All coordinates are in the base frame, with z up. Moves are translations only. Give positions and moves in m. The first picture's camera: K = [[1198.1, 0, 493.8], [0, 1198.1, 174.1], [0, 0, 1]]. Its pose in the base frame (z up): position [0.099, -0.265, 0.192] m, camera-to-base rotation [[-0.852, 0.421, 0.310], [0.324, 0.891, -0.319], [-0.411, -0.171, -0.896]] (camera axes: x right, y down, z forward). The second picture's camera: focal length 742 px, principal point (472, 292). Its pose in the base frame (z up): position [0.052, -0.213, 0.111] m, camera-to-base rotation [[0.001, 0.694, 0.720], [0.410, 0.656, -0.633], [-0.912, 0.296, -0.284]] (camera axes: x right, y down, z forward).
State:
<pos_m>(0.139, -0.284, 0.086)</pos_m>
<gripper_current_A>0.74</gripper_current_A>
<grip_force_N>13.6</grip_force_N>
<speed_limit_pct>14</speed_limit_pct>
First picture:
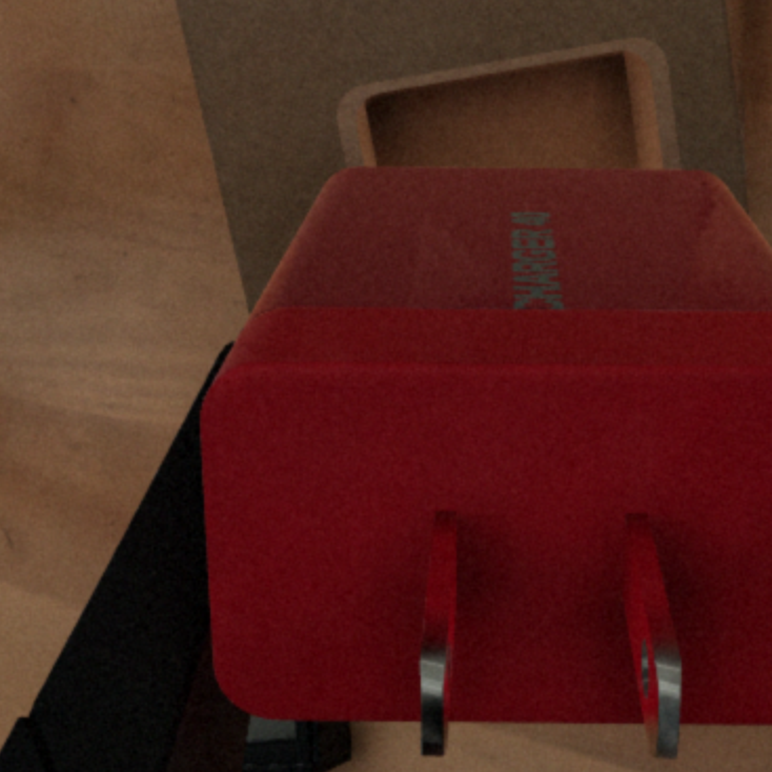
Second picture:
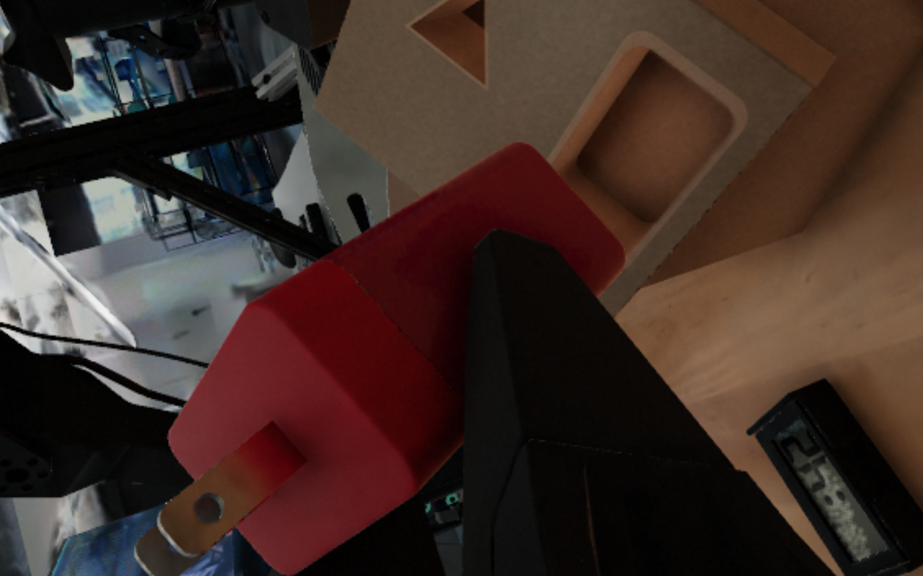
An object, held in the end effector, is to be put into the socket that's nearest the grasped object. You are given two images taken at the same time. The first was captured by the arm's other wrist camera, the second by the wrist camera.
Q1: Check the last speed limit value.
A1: 14%
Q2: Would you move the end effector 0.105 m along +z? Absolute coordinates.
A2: (0.139, -0.284, 0.191)
